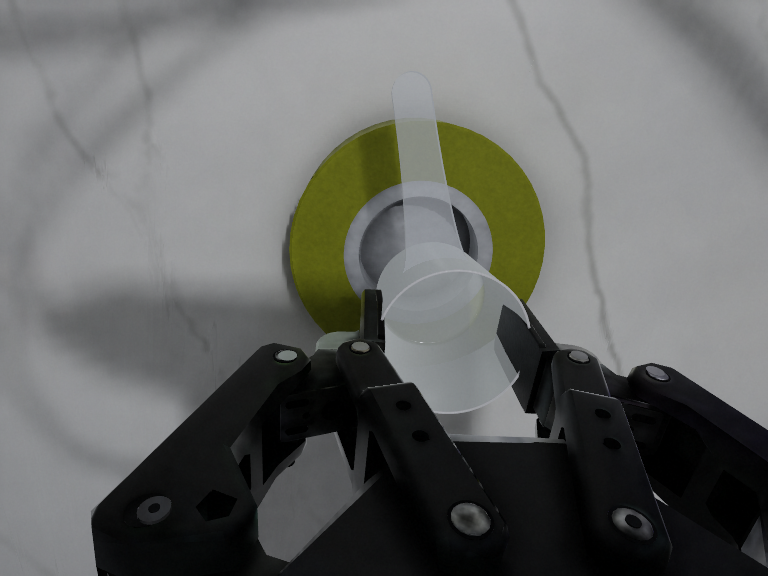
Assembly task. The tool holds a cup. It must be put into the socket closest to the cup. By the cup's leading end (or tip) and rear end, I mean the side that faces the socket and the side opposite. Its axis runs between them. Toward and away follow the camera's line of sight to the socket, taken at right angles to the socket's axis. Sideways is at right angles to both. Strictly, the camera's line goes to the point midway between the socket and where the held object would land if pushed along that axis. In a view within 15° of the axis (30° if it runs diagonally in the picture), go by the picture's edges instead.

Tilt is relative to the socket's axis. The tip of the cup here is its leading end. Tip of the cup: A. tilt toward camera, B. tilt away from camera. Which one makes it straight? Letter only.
A

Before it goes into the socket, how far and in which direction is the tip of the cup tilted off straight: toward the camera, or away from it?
3.9° away from the camera

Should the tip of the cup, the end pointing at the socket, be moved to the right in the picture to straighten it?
Yes

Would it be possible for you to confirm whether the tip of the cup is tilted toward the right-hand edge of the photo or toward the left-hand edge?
It is tilted toward the left-hand edge.

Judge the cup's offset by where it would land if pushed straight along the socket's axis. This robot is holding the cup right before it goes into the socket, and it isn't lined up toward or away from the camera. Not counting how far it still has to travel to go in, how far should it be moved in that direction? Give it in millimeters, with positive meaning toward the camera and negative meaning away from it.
+12.6 mm

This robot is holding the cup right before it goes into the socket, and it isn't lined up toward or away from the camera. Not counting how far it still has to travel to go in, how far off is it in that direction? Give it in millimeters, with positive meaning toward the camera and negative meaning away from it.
-12.6 mm

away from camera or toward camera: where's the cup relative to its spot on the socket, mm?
away from camera, 12.6 mm
